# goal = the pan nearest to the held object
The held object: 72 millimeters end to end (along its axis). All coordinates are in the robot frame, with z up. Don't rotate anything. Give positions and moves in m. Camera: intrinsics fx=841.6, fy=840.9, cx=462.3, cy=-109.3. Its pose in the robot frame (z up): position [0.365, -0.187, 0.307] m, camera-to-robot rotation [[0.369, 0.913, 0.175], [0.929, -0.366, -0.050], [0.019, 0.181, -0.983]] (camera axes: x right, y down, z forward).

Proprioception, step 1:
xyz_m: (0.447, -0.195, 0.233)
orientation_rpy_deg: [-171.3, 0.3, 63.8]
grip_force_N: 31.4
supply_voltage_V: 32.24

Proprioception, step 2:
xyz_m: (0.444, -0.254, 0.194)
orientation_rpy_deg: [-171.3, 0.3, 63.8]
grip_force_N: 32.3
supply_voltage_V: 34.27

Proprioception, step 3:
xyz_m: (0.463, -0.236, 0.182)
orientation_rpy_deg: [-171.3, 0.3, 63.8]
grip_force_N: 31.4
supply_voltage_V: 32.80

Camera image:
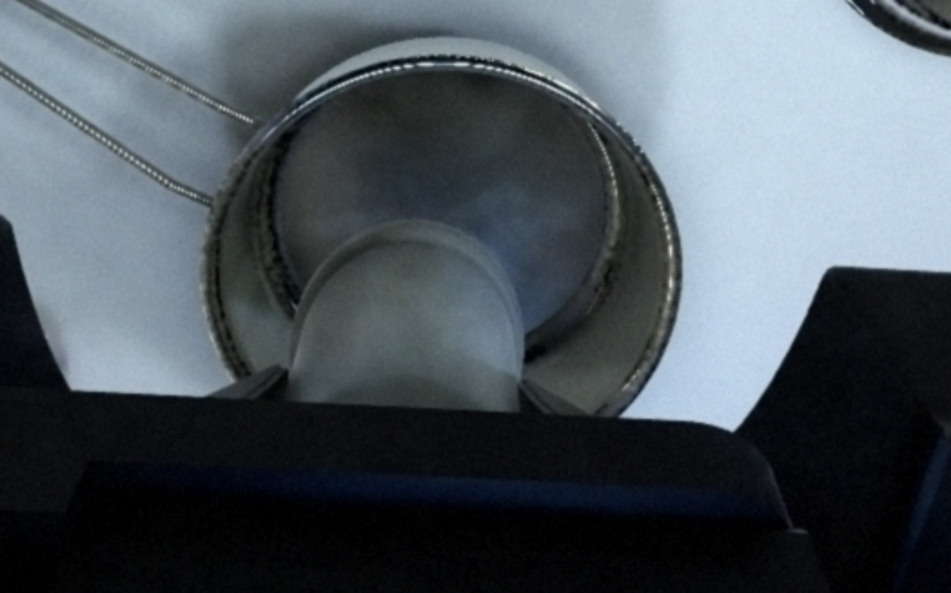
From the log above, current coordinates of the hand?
(0.463, -0.236, 0.182)
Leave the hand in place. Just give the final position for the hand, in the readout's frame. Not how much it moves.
(0.463, -0.236, 0.182)
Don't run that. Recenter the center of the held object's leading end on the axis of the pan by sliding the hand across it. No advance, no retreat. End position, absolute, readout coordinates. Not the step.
(0.459, -0.227, 0.182)
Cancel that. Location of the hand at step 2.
(0.444, -0.254, 0.194)
